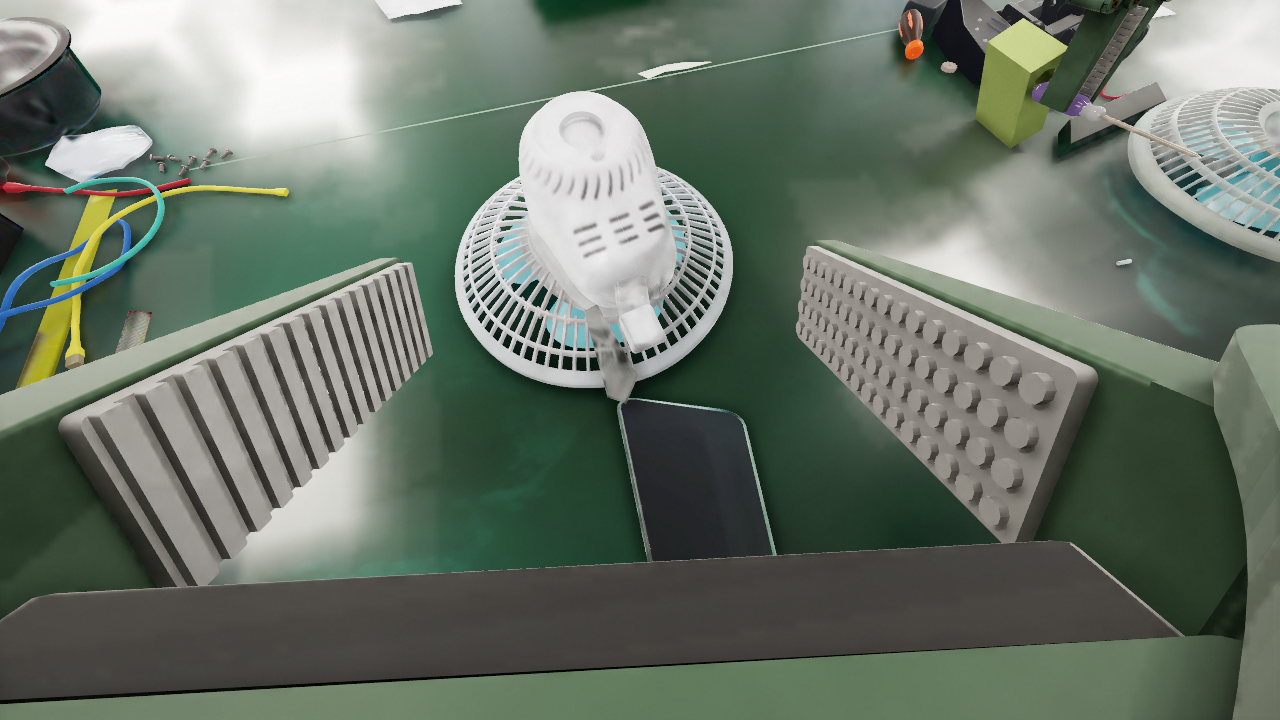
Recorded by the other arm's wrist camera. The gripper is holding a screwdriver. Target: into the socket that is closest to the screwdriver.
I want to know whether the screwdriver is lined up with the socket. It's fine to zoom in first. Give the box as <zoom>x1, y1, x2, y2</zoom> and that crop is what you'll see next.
<zoom>1000, 60, 1110, 170</zoom>
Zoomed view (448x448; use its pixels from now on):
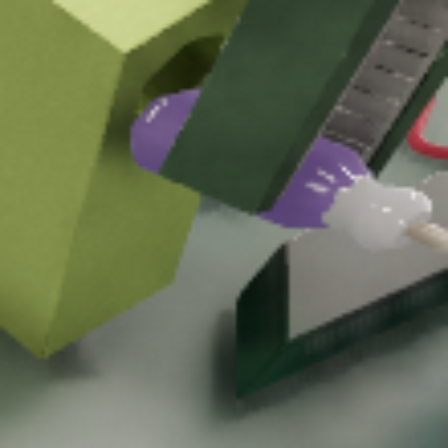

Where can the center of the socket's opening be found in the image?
x=179, y=75

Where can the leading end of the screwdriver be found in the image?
x=152, y=119

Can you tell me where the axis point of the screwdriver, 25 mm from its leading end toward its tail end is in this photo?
x=251, y=161

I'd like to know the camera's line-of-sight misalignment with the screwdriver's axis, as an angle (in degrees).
57°

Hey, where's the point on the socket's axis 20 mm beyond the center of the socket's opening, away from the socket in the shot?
x=248, y=124

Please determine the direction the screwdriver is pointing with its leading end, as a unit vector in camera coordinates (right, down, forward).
[-0.30, -0.72, 0.63]

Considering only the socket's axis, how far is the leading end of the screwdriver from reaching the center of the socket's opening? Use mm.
2.9 mm

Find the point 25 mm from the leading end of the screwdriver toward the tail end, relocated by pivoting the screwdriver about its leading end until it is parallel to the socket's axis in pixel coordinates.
x=237, y=182

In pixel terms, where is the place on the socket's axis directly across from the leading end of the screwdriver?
x=189, y=82

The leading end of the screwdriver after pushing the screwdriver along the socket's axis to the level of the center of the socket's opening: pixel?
x=143, y=112

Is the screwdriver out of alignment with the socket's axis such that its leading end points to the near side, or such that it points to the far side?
Far side

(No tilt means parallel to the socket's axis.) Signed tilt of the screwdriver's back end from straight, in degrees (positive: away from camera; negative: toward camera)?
-5°

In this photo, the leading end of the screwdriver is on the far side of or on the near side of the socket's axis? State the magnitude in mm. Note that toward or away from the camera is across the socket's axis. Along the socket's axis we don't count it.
Far side, 0.7 mm

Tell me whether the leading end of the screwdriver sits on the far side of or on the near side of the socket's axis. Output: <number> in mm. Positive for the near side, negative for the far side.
-0.7

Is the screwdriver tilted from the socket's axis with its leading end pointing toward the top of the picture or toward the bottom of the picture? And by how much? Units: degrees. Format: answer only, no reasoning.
Down, 9°
